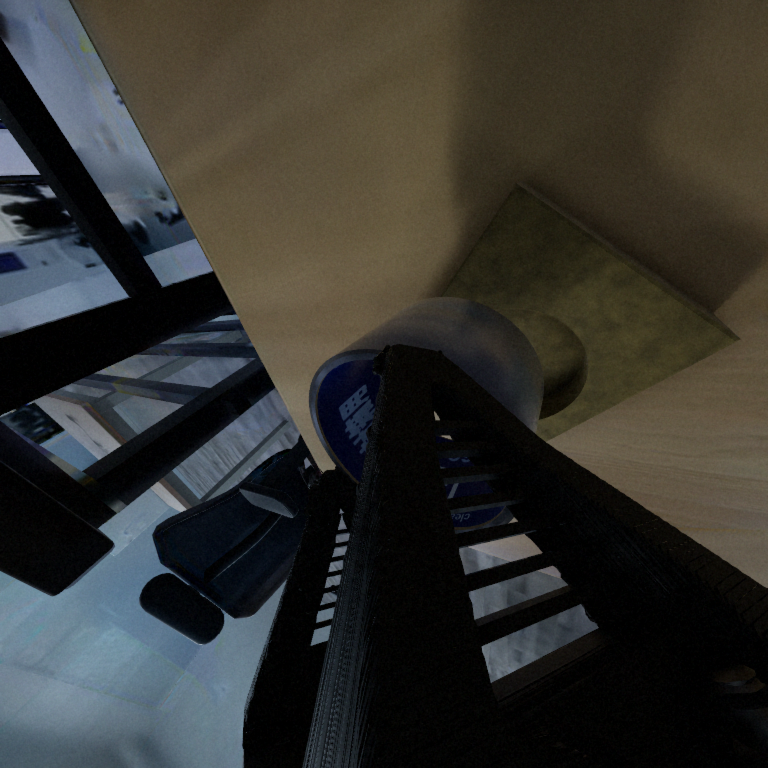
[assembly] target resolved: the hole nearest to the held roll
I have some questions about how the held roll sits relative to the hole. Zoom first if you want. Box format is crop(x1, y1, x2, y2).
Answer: crop(310, 150, 650, 490)
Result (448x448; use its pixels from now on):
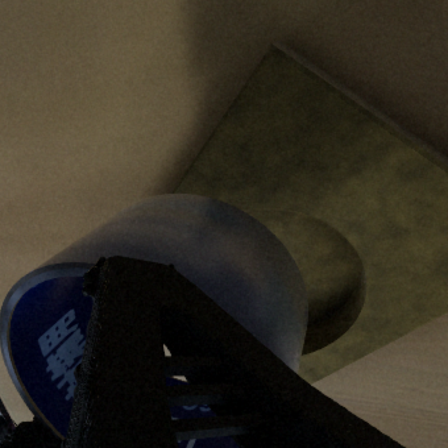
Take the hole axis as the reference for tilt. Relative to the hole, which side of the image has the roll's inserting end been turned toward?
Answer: Right
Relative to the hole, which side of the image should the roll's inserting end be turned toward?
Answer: Left
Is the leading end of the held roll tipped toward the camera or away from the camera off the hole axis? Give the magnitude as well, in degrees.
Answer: Away, 2 degrees
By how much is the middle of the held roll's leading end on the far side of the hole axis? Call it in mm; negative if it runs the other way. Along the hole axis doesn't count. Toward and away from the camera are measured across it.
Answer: -17.6
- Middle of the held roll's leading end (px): (181, 304)
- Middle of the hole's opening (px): (258, 292)
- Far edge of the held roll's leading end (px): (161, 378)
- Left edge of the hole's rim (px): (174, 268)
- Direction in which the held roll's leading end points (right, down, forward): [0.51, -0.51, 0.70]
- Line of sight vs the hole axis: 33 degrees
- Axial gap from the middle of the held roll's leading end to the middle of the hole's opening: 51.3 mm
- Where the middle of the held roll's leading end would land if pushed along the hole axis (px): (210, 245)
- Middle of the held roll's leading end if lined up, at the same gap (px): (242, 362)
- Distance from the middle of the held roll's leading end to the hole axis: 33.0 mm
